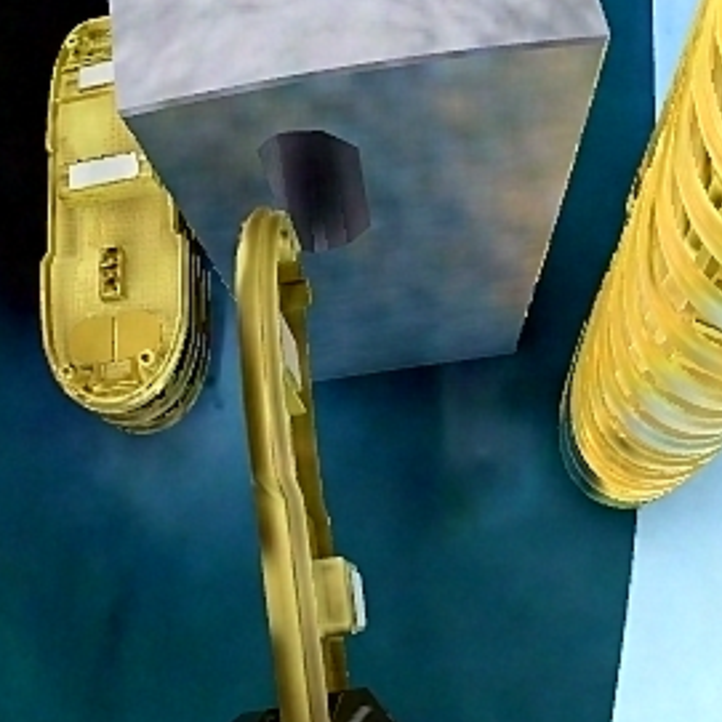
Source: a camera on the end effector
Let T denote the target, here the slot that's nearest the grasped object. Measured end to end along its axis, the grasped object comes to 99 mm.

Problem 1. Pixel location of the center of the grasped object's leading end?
[270, 223]
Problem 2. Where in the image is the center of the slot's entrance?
[321, 197]
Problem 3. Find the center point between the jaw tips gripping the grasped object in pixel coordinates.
[317, 720]
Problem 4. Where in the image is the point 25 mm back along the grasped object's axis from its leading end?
[294, 419]
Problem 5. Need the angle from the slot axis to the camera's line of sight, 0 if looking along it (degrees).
65
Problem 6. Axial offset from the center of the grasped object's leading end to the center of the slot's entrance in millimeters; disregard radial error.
3.6 mm
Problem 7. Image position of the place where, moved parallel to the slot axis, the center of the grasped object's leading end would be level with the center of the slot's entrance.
[266, 197]
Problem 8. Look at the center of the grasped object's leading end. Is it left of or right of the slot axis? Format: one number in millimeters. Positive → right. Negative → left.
-6.7
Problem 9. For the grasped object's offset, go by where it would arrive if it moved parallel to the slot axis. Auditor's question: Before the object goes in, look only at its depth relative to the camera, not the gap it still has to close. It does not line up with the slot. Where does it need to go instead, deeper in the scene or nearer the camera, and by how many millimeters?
Deeper in the scene, 2.1 mm
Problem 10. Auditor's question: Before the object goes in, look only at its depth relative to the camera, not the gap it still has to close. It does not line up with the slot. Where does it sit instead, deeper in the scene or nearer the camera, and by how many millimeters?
Nearer the camera, 2.1 mm
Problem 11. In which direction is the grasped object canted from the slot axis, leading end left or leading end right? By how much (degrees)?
0 degrees
